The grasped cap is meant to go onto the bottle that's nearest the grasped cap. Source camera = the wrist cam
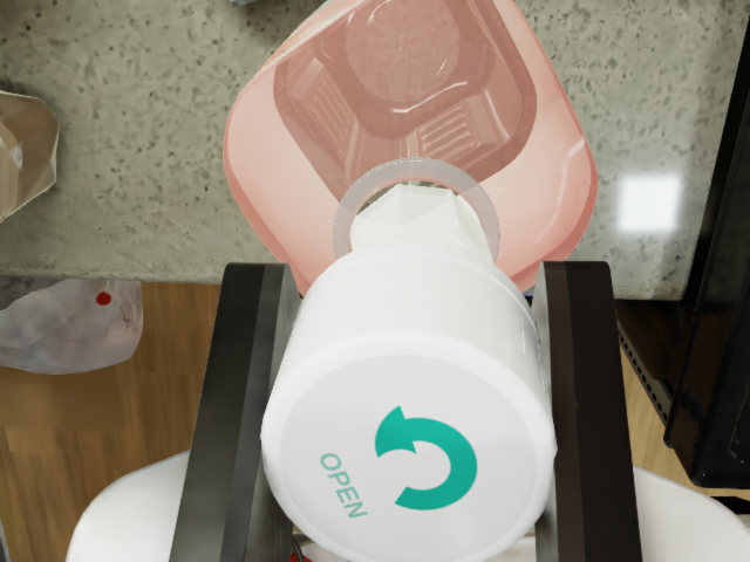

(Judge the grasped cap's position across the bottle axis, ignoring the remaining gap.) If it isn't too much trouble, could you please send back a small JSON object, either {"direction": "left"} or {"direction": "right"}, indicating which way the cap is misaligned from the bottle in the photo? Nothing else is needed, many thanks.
{"direction": "left"}
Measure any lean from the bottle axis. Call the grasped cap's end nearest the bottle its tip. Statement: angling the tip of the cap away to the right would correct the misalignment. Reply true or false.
false
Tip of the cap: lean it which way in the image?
Left
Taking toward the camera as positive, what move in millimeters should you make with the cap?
-6.8 mm
